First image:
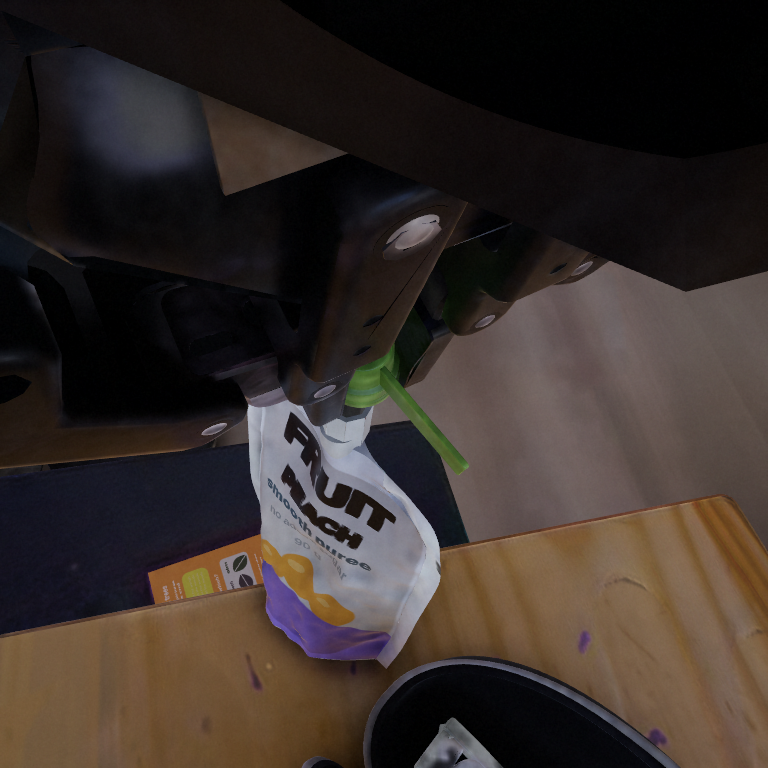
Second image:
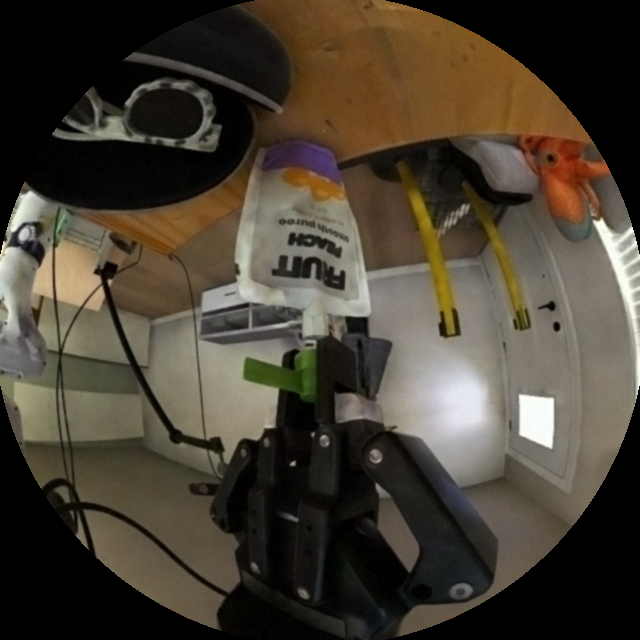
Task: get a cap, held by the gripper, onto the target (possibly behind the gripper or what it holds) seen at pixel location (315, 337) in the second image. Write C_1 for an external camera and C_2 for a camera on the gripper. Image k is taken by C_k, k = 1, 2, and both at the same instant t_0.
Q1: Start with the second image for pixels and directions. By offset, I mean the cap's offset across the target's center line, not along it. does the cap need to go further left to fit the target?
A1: no
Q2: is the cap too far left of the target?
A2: yes
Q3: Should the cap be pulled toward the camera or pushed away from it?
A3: pulled
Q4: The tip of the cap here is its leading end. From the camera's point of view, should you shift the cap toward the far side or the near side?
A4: The near side
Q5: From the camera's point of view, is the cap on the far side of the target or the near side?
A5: The far side
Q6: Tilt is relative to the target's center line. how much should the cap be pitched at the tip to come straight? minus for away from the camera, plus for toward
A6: +23°
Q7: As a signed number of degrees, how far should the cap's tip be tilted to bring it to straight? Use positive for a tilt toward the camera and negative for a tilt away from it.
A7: +23°
